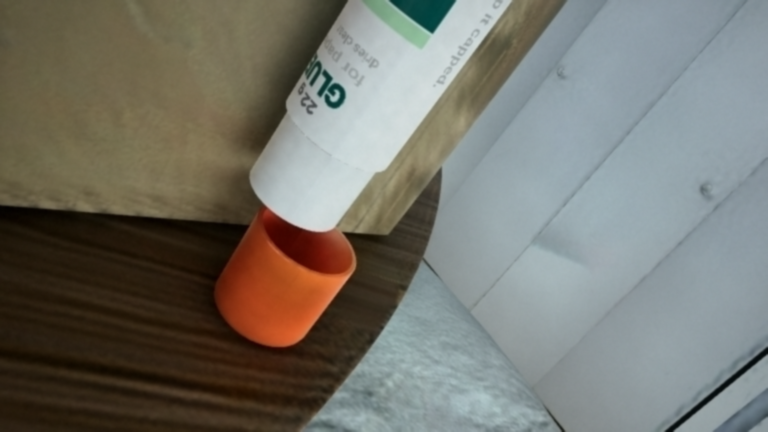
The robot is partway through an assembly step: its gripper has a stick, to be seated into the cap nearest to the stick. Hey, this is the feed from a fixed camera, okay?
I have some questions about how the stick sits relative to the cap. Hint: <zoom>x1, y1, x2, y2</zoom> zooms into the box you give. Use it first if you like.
<zoom>70, 0, 500, 430</zoom>
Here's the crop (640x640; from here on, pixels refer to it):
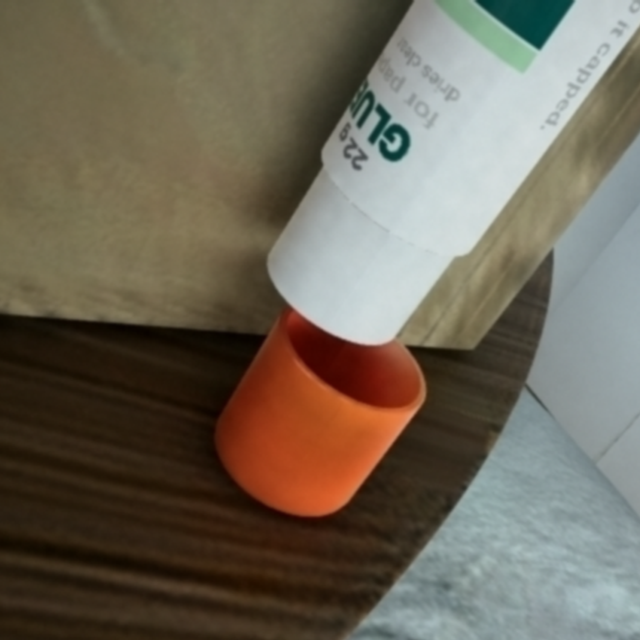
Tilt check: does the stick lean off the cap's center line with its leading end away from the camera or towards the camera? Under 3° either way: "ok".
ok
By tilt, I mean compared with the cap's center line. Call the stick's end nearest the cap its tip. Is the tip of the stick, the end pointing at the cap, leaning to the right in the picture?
No
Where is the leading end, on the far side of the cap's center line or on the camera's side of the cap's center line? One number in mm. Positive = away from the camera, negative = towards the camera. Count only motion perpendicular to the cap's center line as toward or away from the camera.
+2
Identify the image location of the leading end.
(334, 292)
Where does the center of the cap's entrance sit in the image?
(355, 353)
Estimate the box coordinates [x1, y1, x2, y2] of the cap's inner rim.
[286, 303, 420, 407]
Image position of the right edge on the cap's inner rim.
(419, 394)
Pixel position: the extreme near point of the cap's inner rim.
(334, 389)
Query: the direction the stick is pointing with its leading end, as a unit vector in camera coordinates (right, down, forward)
[-0.56, 0.72, 0.42]
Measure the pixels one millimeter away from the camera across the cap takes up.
3.2
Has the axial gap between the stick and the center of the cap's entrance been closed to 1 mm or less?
No
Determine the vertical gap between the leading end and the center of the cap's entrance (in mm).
6 mm
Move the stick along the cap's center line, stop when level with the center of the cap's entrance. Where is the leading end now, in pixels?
(316, 320)
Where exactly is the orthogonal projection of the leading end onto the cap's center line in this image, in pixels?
(374, 325)
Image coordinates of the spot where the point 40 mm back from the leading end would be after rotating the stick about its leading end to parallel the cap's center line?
(472, 77)
